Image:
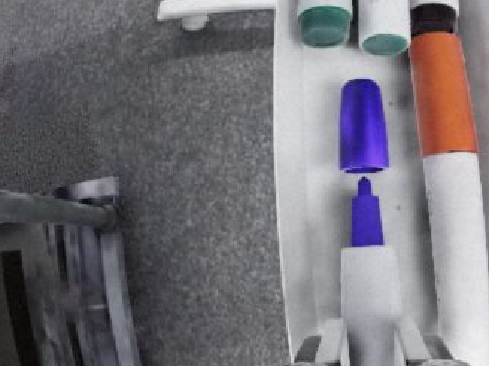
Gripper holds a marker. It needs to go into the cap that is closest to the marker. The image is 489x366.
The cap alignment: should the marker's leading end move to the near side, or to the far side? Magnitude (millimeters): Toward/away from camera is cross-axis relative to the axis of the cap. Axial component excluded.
Unclear from this view: somewhere between 11 mm to the near side and 2 mm to the far side. A closer look or another angle would help.
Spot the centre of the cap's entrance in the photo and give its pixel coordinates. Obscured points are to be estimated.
(364, 170)
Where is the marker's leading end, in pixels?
(363, 175)
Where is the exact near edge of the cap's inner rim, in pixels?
(364, 167)
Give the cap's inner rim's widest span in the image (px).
39
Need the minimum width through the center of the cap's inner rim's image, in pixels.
6
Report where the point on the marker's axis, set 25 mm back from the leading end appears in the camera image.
(368, 257)
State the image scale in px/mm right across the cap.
3.3
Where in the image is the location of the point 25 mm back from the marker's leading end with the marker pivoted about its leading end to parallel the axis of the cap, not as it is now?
(368, 257)
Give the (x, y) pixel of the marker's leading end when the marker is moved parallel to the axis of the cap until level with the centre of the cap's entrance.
(363, 170)
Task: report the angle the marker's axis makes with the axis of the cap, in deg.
6
